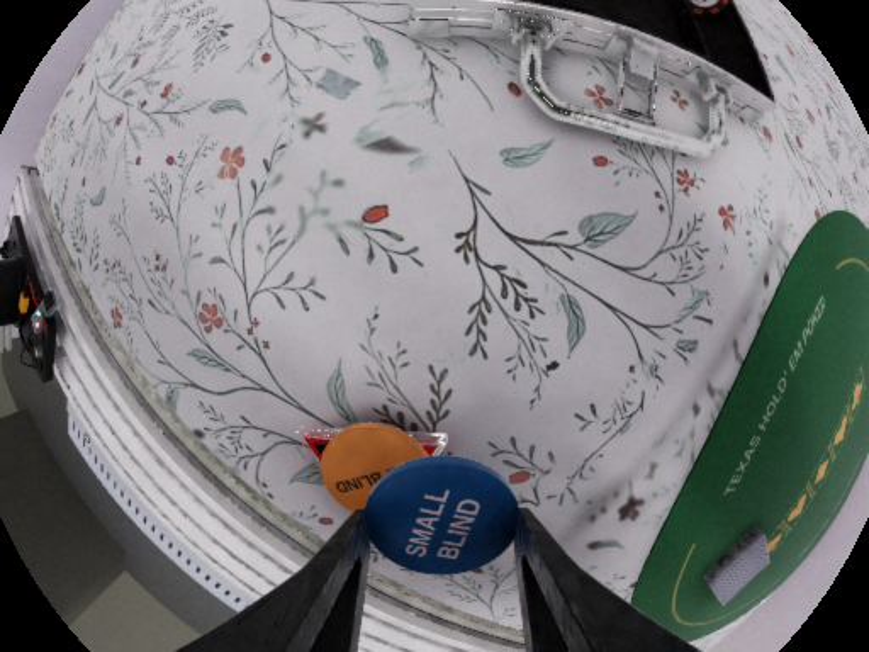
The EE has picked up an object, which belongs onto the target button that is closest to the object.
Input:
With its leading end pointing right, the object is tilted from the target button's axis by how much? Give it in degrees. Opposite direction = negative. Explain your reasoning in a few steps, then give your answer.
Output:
Leading end at (442, 517)
10 mm back along its center line: (442, 537)
If it were straight, that would be at (441, 537)
The difference has a component of 0.6 px right
At about 3.32 px/mm, that's 0.6 / 3.32 = 0.2 mm
Its back end leans asin(0.2 / 10) = 1° that way, so its leading end points left
Answer: -1
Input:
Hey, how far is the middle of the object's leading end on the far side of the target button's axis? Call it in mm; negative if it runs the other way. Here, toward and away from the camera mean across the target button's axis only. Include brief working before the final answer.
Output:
Leading end at (442, 517), target button at (374, 479)
Gap along the axis ≈ 30.2 mm
Pushed straight on, it lands at (443, 469)
Its miss has a component of 23.8 px closer to the camera
Scale that way ≈ 1.94 px/mm
Offset = 23.8 / 1.94 = 12.3 mm
Answer: -12.3
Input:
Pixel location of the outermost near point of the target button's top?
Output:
(382, 429)
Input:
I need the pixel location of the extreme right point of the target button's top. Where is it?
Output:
(432, 491)
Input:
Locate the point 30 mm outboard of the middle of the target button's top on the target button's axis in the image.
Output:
(357, 525)
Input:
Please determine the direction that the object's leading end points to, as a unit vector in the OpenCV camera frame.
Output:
[0.02, -0.12, 0.99]
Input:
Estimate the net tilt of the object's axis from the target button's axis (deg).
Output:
2 degrees
